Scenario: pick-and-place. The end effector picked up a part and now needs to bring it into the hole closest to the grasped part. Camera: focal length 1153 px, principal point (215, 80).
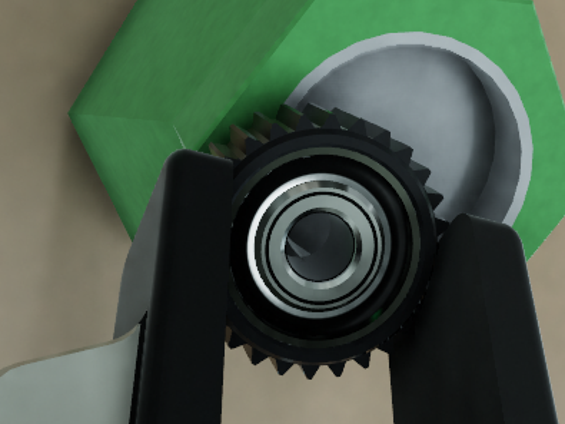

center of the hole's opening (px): (399, 171)
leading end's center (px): (297, 224)
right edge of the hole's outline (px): (521, 163)
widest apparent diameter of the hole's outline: 262 px
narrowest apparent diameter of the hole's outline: 233 px
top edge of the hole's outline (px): (404, 44)
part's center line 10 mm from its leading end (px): (317, 244)
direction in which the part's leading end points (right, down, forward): [-0.14, -0.09, 0.99]
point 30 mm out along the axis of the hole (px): (507, 277)
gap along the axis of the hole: 0.23 cm
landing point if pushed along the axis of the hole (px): (292, 217)

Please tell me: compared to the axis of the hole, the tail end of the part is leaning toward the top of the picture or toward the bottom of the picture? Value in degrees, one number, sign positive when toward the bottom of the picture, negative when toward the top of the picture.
-10.0

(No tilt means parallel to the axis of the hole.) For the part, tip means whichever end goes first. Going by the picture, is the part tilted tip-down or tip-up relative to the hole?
tip-down

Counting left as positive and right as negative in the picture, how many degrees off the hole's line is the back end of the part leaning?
2.8°

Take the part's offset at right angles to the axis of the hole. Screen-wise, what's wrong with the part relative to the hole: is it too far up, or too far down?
It's too far down on the screen.

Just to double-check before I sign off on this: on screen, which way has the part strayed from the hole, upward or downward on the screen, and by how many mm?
Downward, 4.7 mm
